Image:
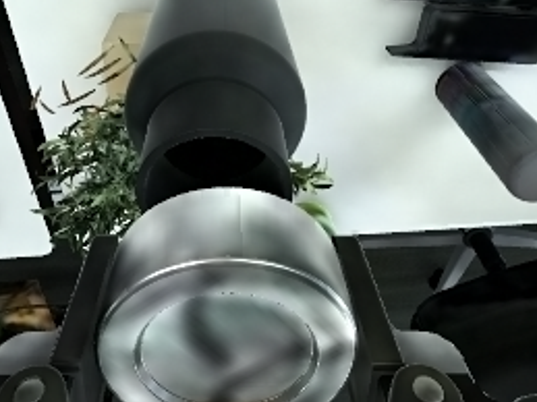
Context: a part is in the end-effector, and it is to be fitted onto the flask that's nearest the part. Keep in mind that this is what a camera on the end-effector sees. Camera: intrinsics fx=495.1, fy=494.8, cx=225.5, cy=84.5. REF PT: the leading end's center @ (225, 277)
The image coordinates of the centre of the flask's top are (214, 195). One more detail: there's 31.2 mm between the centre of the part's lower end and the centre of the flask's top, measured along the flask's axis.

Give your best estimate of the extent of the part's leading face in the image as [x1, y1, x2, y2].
[112, 185, 338, 353]

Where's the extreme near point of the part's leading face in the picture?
(227, 185)

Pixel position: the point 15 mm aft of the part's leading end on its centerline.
(226, 329)

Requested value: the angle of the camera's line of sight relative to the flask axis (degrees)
41

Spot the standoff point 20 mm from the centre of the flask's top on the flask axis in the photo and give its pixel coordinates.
(213, 244)

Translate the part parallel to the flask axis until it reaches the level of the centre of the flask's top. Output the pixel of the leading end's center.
(225, 195)

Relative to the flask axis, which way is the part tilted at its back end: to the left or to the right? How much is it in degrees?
0°

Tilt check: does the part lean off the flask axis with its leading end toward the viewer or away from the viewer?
Away

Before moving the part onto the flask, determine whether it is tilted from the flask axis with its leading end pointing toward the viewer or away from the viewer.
Away

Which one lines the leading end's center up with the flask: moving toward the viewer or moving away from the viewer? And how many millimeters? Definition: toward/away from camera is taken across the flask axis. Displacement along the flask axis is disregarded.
0.1 mm toward

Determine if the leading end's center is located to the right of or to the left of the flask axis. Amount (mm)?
3.3 mm right

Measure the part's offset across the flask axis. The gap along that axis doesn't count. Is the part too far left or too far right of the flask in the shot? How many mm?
Right, 3.3 mm
